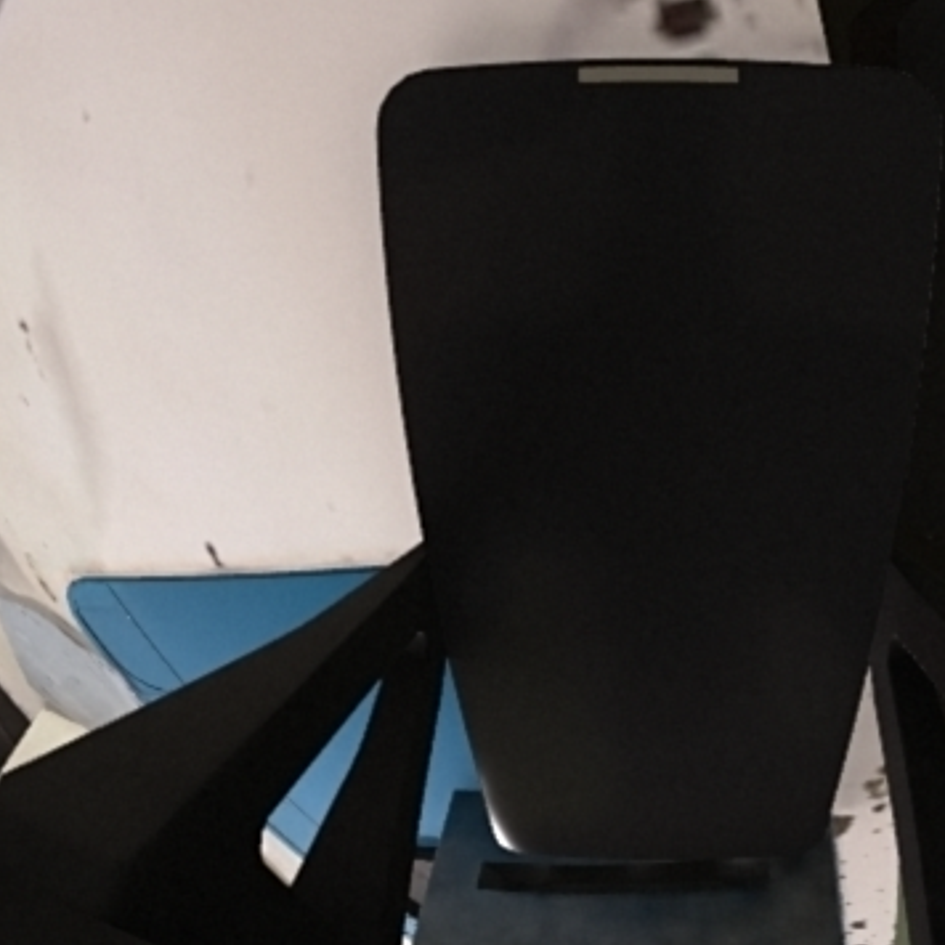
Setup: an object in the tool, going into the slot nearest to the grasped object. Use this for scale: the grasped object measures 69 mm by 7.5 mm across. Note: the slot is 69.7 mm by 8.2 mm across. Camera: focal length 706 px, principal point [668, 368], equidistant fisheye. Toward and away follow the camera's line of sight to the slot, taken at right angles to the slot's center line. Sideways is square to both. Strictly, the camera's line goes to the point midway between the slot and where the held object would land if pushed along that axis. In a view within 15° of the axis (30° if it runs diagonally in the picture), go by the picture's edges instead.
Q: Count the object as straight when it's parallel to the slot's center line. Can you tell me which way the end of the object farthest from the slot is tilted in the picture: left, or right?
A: Right

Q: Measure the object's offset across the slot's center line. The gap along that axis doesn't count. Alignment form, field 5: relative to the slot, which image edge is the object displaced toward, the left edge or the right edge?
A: Right edge

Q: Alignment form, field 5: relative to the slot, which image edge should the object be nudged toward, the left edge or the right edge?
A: Left edge

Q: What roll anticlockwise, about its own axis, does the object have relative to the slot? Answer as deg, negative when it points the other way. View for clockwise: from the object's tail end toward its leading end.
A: 3.8

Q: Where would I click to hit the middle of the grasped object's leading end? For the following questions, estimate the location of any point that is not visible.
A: [659, 847]

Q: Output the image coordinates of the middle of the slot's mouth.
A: [615, 879]

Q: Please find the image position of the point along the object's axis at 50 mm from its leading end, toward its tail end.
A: [658, 697]

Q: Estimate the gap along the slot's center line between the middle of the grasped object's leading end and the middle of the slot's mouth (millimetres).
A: 10 mm

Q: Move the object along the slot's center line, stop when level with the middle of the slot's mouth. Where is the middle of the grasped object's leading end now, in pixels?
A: [670, 864]

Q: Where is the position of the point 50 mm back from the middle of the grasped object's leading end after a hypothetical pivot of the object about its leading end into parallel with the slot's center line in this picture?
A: [586, 725]
